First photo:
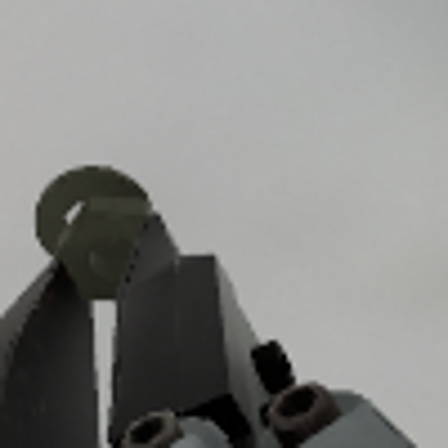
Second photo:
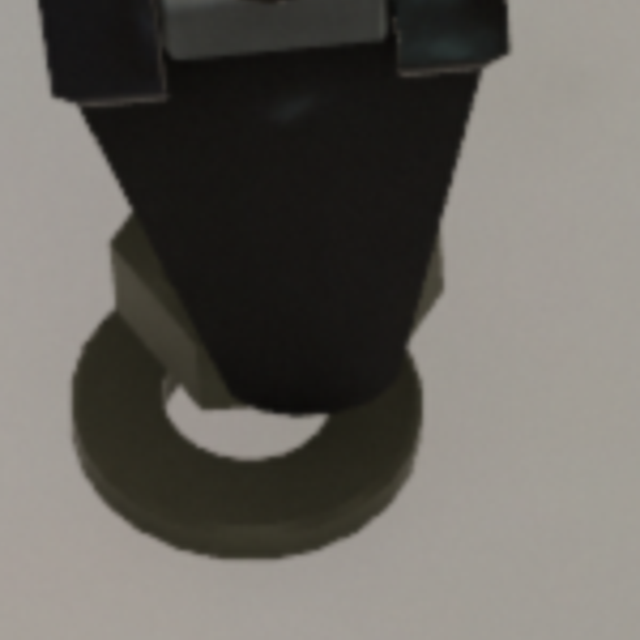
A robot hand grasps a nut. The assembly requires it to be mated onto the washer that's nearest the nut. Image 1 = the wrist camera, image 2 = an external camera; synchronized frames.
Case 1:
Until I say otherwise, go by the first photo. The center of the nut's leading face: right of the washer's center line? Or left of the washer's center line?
Right
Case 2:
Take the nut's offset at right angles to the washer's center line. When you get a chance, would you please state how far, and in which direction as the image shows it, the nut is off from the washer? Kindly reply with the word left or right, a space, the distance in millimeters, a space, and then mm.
right 3.2 mm
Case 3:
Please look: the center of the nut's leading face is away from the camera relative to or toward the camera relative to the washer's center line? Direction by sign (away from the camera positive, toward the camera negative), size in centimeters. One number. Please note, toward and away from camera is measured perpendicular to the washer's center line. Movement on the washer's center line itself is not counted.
0.01
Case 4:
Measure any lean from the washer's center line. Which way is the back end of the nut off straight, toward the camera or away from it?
Toward the camera, by 5.3°.
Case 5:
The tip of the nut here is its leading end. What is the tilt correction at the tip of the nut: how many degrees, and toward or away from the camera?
5.3° toward the camera
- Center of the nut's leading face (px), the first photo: (114, 238)
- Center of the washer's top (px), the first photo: (94, 225)
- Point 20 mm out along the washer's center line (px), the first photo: (86, 308)
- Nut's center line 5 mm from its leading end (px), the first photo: (114, 255)
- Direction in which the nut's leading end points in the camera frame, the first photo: [-0.03, -0.38, 0.92]
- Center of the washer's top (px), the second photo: (247, 392)
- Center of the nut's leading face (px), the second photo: (280, 311)
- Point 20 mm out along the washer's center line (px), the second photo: (258, 123)
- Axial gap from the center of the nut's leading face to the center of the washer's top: 0.30 cm
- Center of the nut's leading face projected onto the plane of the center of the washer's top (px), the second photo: (279, 351)
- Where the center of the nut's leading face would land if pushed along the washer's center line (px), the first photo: (115, 227)
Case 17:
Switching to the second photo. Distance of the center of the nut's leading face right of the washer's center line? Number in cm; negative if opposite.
0.15
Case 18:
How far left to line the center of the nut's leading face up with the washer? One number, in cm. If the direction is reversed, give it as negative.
0.15
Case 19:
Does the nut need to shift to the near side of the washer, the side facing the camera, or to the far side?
near
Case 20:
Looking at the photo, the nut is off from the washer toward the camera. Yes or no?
No
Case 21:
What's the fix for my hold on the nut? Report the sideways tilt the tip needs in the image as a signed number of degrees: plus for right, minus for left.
-4.8°
